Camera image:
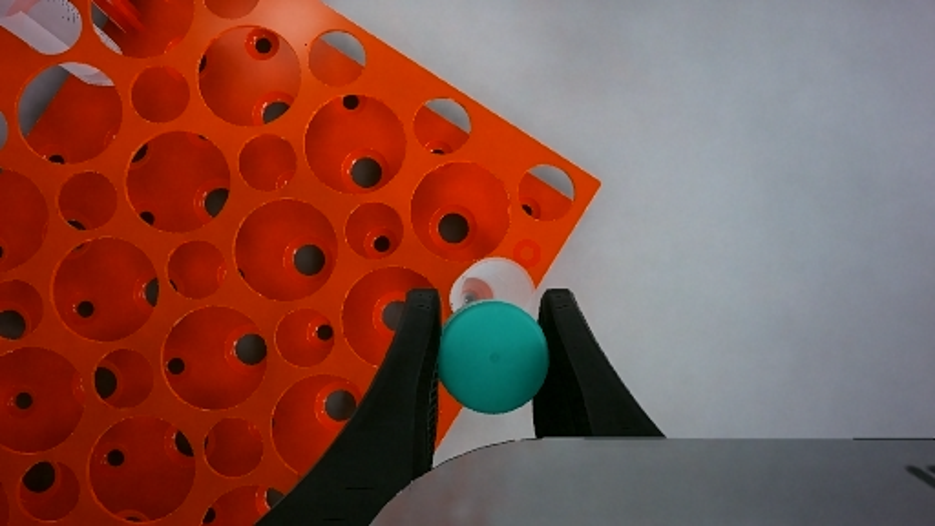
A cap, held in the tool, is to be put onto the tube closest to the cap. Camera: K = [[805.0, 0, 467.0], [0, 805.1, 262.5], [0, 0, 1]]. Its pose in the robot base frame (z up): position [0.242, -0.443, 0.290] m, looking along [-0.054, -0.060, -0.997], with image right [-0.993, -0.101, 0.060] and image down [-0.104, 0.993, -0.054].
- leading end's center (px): [489, 354]
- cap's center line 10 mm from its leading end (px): [493, 357]
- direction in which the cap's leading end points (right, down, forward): [-0.04, 0.06, 1.00]
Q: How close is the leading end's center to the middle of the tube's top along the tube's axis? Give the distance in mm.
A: Unclear when looking along the axis: roughly 12 to 30 mm. A look from the side would settle it.
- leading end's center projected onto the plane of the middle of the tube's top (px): [482, 350]
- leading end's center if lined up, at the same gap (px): [504, 295]
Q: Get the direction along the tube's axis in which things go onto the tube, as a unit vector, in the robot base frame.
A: [0.00, 0.00, -1.00]
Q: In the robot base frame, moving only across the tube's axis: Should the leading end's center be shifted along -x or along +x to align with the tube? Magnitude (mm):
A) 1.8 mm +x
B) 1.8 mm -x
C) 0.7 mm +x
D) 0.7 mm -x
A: B
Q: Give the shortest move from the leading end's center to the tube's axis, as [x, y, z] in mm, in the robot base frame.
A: [-1.8, -11.6, 0.0]
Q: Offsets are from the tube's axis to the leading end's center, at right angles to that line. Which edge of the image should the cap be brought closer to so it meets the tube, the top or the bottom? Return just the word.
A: top
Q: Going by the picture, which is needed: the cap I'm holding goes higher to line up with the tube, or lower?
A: higher
